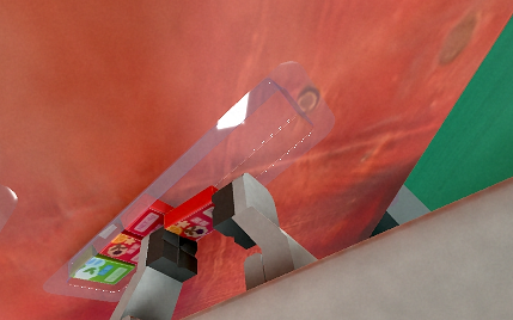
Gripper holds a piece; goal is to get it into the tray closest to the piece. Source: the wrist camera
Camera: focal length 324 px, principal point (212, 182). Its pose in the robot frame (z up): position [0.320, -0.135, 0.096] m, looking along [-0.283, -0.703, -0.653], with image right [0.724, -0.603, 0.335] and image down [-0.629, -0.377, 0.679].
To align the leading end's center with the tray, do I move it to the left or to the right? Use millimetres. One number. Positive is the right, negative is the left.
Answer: -6.7
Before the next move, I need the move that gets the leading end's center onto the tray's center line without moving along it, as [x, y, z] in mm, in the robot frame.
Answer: [-8.5, -1.6, 0.0]
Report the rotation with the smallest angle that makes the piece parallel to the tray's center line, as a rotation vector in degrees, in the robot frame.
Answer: [3, 12, 0]
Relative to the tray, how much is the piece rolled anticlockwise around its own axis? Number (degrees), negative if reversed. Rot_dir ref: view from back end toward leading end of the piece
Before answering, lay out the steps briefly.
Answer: Across its leading end, its midline runs from (177, 221) to (225, 192)
Matched to the tray, that would run from (176, 221) to (226, 192)
So it's rolled about 2° anticlockwise
Final answer: 2
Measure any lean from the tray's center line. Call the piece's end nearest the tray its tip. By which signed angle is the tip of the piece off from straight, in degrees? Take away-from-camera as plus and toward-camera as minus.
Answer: -4°
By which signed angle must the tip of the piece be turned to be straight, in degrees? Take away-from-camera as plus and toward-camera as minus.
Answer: +4°
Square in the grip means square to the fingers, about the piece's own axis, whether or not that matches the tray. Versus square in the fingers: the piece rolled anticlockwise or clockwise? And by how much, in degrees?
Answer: Clockwise, 1 degree
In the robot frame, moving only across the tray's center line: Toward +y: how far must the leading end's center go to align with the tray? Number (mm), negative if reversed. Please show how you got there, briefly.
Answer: Move to the right ≈ -6.7 mm, along [0.88, -0.48, 0.00]
Move away from the viewer ≈ 5.5 mm, along [-0.48, -0.88, 0.00]
y: -6.7 × -0.48 + 5.5 × -0.88 = -1.6 mm
Final answer: -1.6
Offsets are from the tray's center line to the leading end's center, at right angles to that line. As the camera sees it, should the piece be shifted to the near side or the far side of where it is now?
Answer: the far side
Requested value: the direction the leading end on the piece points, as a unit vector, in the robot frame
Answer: [0.21, -0.05, -0.98]
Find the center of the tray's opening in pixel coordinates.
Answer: (183, 210)
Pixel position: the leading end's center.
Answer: (200, 207)
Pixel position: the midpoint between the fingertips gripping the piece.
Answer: (203, 212)
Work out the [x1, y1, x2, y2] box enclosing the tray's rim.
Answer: [64, 85, 316, 293]
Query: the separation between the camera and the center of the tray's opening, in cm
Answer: 13.5 cm
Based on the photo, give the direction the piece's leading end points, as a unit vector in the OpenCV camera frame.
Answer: [-0.14, -0.78, 0.61]
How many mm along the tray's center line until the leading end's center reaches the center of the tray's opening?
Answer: 6.2 mm
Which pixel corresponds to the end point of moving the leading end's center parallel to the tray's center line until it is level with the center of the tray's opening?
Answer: (195, 196)
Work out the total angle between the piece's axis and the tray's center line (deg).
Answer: 13 degrees
